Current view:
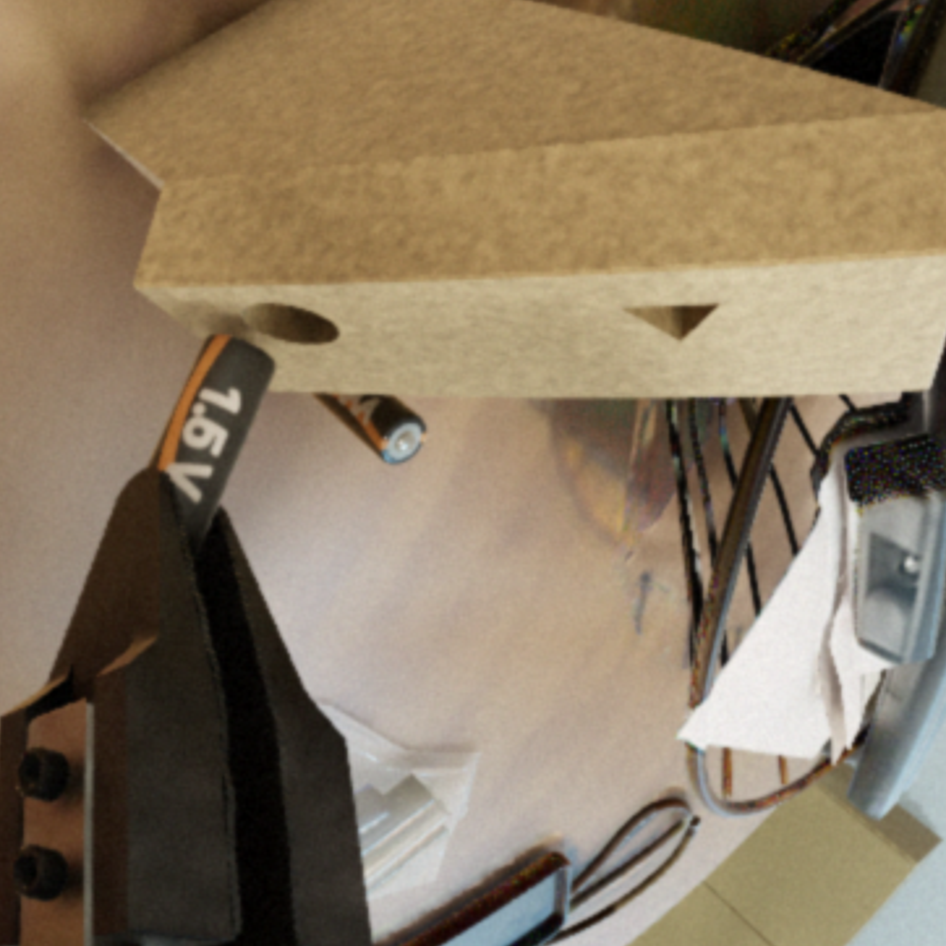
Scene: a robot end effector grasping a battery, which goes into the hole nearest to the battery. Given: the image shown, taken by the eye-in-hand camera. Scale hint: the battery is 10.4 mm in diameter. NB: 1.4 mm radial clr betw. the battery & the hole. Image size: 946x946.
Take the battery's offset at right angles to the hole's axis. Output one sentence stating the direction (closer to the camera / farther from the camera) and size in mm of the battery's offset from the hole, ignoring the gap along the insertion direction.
The battery is 5.3 mm farther from the camera.

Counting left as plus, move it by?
-5.3 mm

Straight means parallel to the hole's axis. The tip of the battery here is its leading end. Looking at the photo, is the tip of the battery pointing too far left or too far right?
It's pointing too far right.
